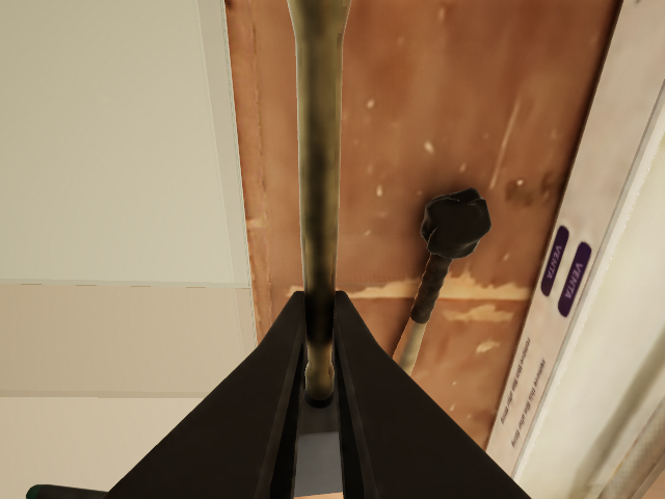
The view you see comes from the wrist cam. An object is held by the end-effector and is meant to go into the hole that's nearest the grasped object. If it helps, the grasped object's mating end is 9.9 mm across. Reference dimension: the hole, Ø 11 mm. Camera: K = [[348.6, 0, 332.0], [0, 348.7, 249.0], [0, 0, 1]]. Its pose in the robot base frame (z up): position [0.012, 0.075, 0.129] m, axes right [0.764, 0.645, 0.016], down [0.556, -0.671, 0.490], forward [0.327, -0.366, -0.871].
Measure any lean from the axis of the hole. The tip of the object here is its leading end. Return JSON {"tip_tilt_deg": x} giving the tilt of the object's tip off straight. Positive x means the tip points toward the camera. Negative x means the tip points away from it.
{"tip_tilt_deg": -4}

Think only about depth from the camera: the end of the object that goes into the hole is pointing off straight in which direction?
Away from the camera

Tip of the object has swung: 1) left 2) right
2

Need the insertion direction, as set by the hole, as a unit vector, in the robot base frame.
[0.54, -0.84, 0.00]

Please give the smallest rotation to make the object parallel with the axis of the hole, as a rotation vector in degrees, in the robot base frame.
[-3, -2, -6]

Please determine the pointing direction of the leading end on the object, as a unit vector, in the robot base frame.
[0.63, -0.77, -0.05]
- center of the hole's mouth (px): (318, 394)
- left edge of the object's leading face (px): (306, 387)
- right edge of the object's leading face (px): (333, 390)
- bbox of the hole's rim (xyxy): [303, 382, 333, 408]
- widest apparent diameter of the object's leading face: 28 px
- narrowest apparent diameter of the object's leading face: 24 px
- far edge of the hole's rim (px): (320, 382)
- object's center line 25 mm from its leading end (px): (319, 340)
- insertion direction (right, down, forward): [-0.13, 0.87, 0.48]
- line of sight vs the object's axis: 36 degrees
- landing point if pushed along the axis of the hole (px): (318, 393)
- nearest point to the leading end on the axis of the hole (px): (319, 389)
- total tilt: 7 degrees
